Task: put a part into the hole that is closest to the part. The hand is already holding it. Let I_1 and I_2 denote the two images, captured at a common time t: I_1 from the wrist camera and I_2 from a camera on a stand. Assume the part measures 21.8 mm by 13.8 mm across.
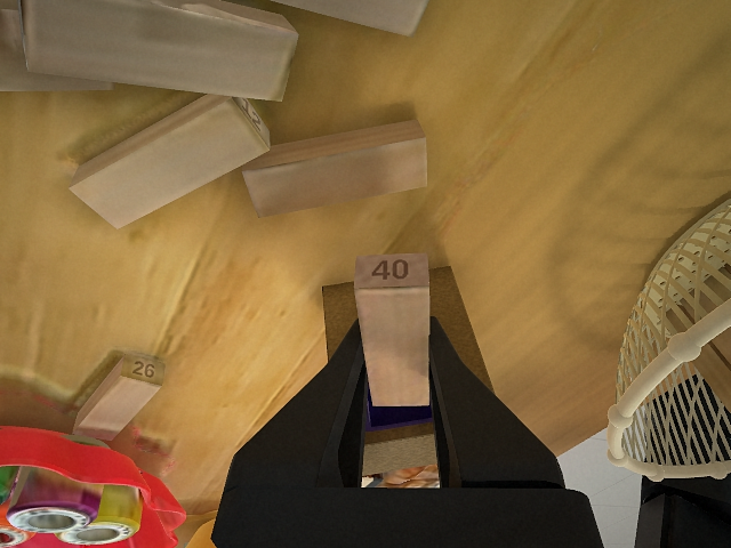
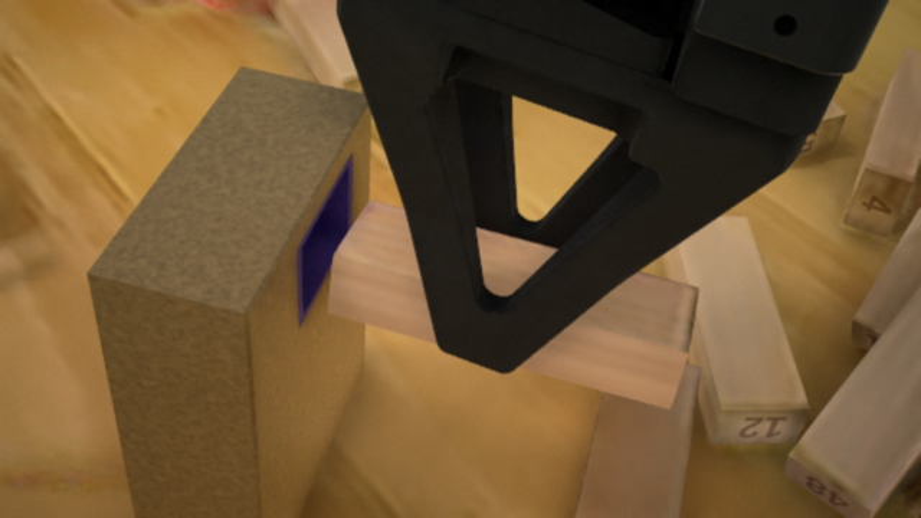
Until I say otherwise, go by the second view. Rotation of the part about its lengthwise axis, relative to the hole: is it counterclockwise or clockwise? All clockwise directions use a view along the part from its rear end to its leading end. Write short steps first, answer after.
Across its leading end, its midline runs from (345,282) to (351,225)
Matched to the hole, that would run from (346,279) to (349,228)
So it's rolled about 9° clockwise
So: Clockwise
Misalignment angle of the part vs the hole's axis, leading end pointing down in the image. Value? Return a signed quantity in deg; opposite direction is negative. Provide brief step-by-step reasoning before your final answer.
Leading end at (348,254)
50 mm back along its center line: (600,323)
If it were straight, that would be at (602,317)
The difference has a component of 7.1 px down in the image
At about 5.37 px/mm, that's 7.1 / 5.37 = 1.3 mm
Its rear end leans asin(1.3 / 50) = 1° that way, so its leading end points up in the image
So: -1
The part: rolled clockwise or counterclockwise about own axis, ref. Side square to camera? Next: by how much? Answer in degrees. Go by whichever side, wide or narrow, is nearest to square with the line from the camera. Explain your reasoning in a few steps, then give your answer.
Across its leading end, its midline runs from (345,282) to (351,225)
Square to the camera, that would run from (338,288) to (357,220)
So it's rolled about 36° counterclockwise
So: 36° counterclockwise
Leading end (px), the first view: (400,390)
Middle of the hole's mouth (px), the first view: (399,401)
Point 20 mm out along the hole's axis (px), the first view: (397,374)
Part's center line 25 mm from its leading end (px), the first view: (397,352)
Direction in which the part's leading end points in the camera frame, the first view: [0.09, 0.70, 0.71]
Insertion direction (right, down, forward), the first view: [0.10, 0.68, 0.72]
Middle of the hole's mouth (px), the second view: (326,238)
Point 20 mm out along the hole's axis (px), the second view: (426,263)
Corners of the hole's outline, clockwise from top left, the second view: (349,163), (348,231), (303,317), (301,248)
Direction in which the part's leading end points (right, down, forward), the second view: [-0.96, -0.26, 0.13]
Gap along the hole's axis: 4.7 mm
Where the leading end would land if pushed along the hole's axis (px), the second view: (324,248)
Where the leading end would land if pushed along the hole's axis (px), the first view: (401,396)
